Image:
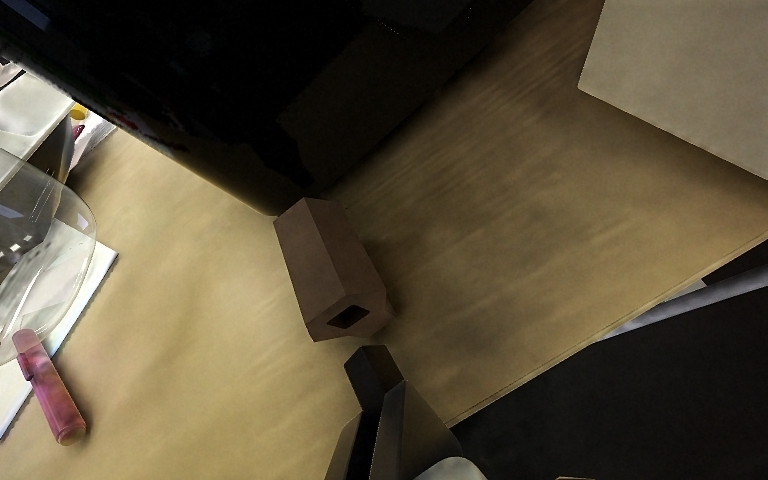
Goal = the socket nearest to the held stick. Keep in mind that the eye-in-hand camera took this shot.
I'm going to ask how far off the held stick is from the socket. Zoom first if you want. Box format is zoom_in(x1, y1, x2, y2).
zoom_in(300, 260, 440, 400)
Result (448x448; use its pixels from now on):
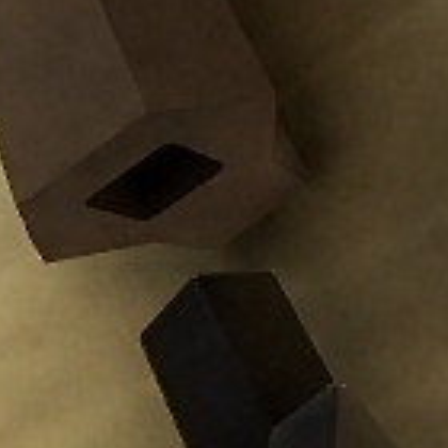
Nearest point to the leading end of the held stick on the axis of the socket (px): x=205, y=298
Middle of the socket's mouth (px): x=157, y=184
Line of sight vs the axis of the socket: 66 degrees
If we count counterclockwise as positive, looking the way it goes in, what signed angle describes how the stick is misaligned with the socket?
17°
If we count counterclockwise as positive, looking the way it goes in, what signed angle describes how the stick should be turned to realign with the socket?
-17°
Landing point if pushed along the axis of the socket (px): x=157, y=184
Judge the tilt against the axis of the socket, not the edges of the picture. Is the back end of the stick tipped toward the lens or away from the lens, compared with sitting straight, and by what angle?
Toward the lens, 4°
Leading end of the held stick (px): x=205, y=298
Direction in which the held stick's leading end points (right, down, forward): [-0.48, -0.64, 0.60]
